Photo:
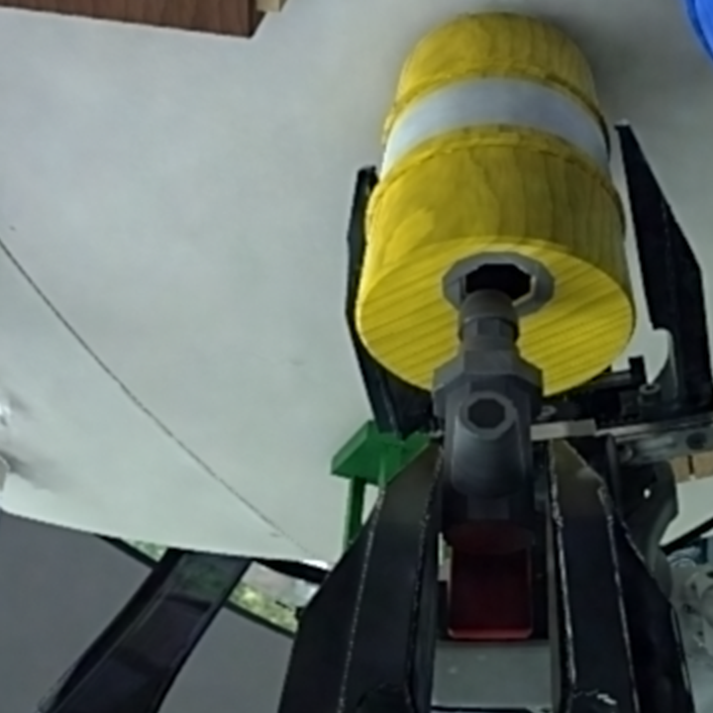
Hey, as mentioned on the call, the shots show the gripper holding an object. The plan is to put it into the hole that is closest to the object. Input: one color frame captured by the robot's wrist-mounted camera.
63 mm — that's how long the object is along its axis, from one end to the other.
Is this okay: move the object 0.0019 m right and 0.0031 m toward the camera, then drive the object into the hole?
Not yet. Swing the object's tail end 5° away from the camera, pivoting on its leading end. Then make that move, and push it straight in.

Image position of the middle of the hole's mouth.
(498, 287)

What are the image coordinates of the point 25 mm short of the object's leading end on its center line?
(488, 409)

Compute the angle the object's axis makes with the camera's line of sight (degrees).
48

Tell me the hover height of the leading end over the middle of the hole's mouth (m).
0.0018

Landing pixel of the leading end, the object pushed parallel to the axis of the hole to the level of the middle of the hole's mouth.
(488, 297)

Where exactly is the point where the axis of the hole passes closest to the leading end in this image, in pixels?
(498, 295)

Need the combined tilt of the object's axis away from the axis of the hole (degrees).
5
